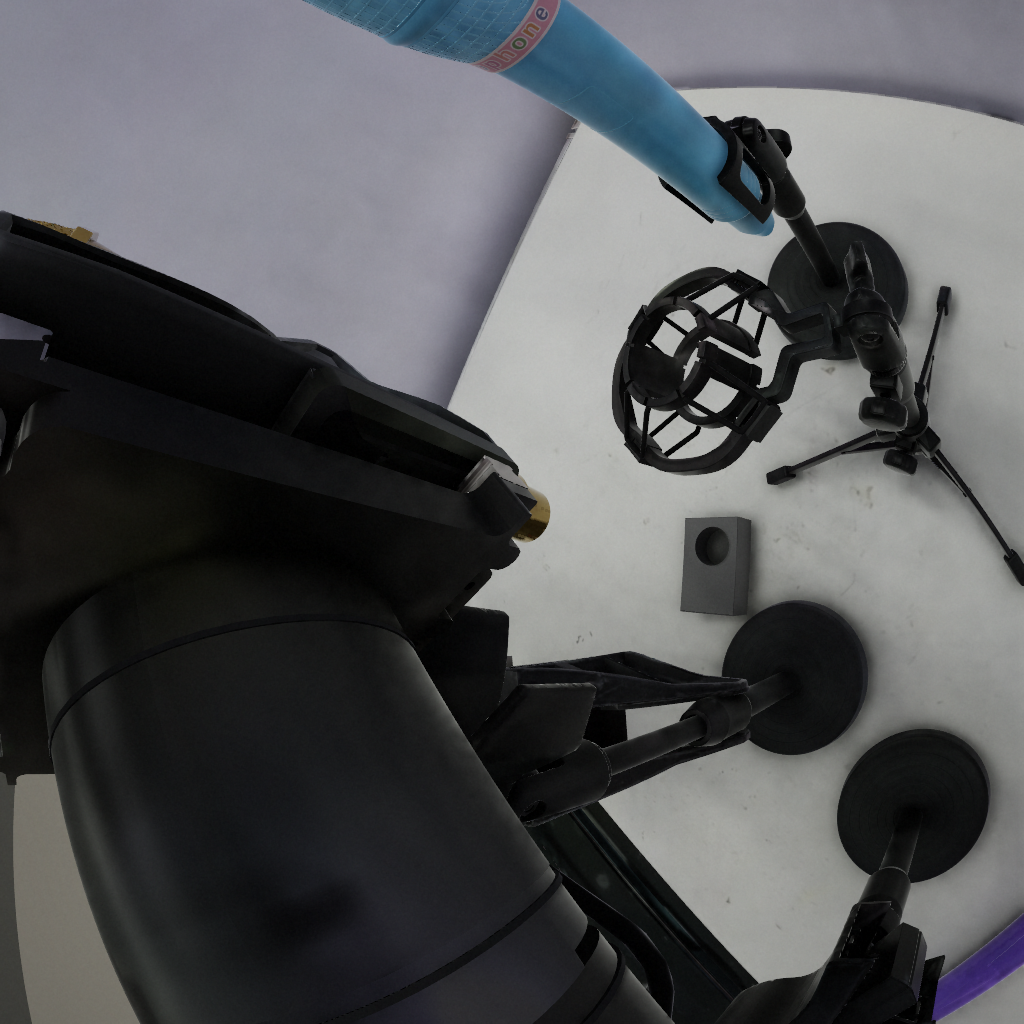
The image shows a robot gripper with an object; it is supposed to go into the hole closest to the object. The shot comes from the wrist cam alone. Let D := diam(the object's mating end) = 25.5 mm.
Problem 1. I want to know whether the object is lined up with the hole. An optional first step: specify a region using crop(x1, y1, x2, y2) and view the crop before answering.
crop(470, 310, 840, 680)
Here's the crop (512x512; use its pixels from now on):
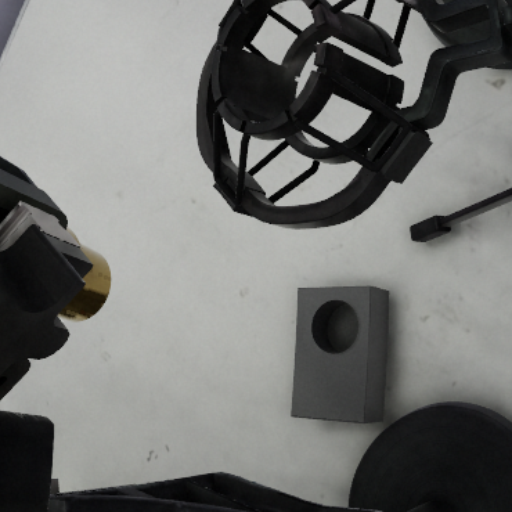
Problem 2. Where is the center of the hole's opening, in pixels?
(334, 326)
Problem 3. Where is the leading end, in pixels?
(81, 285)
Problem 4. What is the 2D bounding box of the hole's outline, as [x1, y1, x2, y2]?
[311, 299, 358, 353]
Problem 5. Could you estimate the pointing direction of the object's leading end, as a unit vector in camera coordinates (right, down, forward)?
[0.61, 0.25, 0.75]
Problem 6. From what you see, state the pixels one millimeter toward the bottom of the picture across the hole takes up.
1.9
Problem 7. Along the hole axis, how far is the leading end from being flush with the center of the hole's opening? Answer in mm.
182.0 mm
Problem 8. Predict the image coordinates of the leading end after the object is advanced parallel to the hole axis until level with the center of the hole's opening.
(332, 324)
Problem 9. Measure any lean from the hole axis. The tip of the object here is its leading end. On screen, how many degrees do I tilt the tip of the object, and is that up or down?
9°, up
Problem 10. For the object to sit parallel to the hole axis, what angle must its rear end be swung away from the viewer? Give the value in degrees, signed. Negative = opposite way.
9
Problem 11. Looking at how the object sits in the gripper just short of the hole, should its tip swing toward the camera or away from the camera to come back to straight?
Its tip should swing 9° toward the camera.
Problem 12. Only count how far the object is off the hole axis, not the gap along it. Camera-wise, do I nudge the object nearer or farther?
nearer
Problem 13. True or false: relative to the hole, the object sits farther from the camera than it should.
True
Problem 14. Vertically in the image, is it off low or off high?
High
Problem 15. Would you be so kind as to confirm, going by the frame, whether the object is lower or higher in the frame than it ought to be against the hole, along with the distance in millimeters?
Higher, 1.1 mm
